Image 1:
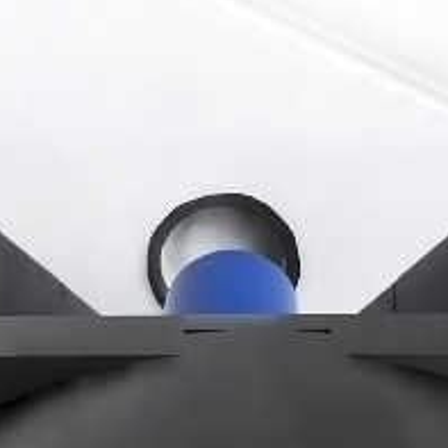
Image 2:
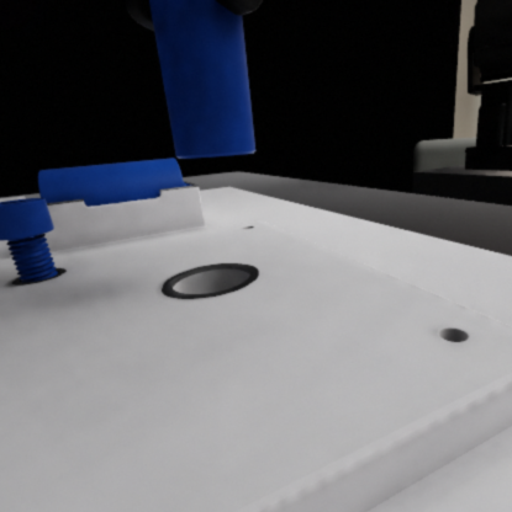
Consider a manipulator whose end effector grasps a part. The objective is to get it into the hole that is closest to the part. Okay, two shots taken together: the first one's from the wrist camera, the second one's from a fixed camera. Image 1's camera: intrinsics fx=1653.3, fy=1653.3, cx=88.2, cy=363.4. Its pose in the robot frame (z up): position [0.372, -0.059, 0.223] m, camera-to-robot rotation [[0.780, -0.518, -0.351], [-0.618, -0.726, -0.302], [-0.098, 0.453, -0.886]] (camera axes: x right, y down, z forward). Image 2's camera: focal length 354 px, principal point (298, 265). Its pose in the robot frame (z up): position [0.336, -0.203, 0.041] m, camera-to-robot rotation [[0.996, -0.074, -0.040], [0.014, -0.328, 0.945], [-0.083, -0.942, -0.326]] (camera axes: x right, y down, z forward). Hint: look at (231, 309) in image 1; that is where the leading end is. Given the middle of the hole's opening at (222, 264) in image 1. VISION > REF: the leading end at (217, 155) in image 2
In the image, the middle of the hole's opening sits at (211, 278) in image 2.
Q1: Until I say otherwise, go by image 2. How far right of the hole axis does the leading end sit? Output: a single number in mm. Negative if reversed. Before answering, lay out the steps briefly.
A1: Leading end at (217, 155), hole at (211, 278)
Gap along the axis ≈ 25.9 mm
Pushed straight in, it lands at (234, 272)
Its miss has a component of 23.6 px right
Scale that way ≈ 4.5 px/mm
Offset = 23.6 / 4.5 = 5.2 mm
Answer: +5.2
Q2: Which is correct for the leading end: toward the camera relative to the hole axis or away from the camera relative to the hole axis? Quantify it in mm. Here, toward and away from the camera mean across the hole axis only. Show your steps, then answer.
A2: Image 2: leading end at (217, 155), hole at (211, 278)
Image 1: leading end at (231, 309), hole at (222, 264)
Let g be the gap along the axis, d the offset away from image 2's camera, and s the offset to the right in image 2
s ≈ 5.2 mm
In image 2 it looks 25.0 mm out along the axis: 0.94 g + 0.33 d - 0.01 s = 25.0
In image 1 it looks 1.4 mm across the axis (right is positive): -0.82 d + 0.57 s = 1.4
Solving: g = 26.0 mm, d = 1.9 mm
Answer: Away, 1.9 mm
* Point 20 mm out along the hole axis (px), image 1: (218, 328)
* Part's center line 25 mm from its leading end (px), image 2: (197, 14)
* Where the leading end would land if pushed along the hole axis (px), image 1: (235, 228)
